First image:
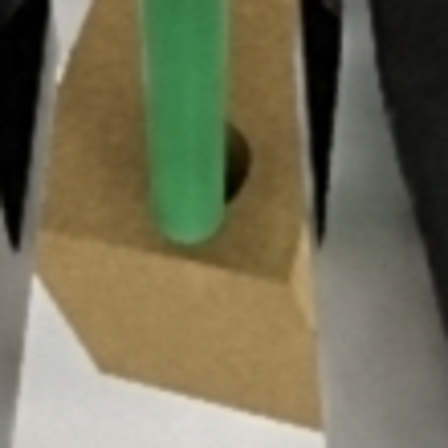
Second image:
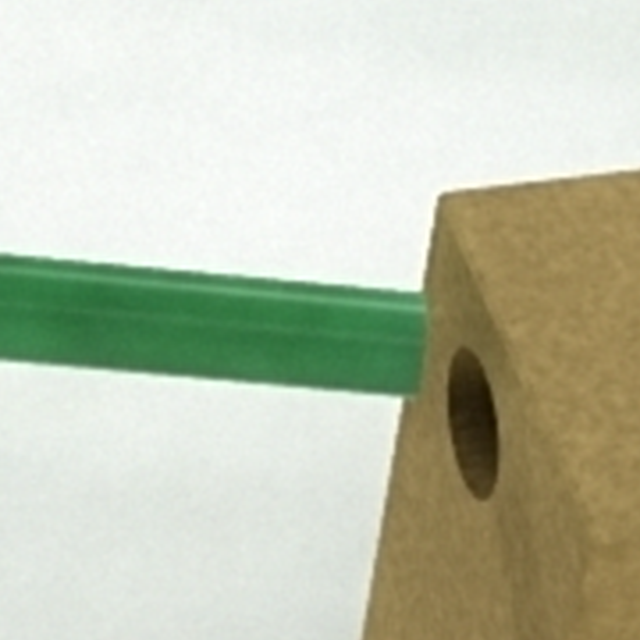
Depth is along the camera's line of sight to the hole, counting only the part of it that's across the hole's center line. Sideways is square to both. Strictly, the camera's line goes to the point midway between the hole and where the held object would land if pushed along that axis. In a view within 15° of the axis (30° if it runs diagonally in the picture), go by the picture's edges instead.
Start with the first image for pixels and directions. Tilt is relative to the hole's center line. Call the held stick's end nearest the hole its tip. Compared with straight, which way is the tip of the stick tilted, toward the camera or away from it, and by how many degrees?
Away from the camera, 11°
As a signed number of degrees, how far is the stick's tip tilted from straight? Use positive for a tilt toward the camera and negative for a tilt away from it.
-11°
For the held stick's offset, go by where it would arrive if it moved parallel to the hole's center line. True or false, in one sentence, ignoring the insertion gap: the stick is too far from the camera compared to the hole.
False, it is not too far from the camera.
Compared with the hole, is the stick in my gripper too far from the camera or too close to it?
It's too close to the camera.
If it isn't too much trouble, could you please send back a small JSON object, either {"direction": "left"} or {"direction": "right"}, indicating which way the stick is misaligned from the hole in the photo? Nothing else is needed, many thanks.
{"direction": "left"}
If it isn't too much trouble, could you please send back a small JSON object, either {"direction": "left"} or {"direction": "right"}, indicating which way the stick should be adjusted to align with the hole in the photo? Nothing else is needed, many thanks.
{"direction": "right"}
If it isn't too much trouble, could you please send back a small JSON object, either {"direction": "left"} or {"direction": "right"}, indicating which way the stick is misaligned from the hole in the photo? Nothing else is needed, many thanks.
{"direction": "left"}
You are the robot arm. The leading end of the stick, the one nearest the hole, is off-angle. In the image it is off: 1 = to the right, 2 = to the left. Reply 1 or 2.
2
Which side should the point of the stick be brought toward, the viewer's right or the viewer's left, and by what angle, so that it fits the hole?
The viewer's right, 11°
